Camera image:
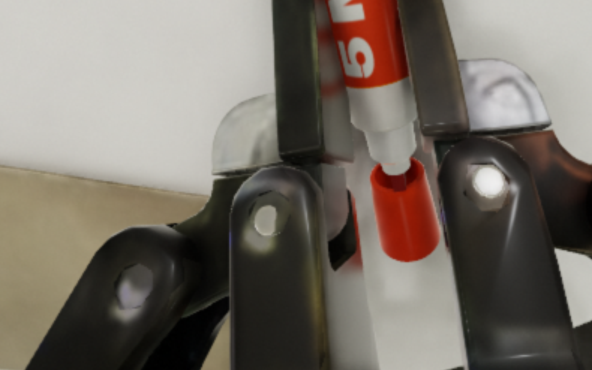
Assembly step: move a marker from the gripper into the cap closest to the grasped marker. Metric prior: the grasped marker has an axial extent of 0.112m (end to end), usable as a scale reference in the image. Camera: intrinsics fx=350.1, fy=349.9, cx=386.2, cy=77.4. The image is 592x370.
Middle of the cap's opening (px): (396, 172)
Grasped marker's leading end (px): (400, 187)
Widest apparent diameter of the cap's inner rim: 45 px
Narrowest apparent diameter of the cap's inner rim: 29 px
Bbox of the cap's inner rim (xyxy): [374, 158, 419, 188]
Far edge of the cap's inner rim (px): (393, 158)
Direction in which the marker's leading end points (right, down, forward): [0.18, 0.92, 0.36]
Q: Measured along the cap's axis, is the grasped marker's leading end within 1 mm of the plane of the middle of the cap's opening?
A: Yes
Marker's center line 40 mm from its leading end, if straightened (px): (368, 36)
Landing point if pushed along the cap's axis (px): (400, 188)
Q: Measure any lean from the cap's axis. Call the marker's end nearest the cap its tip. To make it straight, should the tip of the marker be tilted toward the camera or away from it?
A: The tip should be tilted 3.1° away from the camera.
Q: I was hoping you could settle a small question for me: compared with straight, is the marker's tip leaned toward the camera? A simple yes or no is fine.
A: Yes
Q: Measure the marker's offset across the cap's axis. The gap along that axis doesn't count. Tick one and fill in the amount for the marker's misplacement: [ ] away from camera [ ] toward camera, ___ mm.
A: Toward camera, 6.4 mm
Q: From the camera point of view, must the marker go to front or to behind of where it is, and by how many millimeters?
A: To behind, 6.4 mm
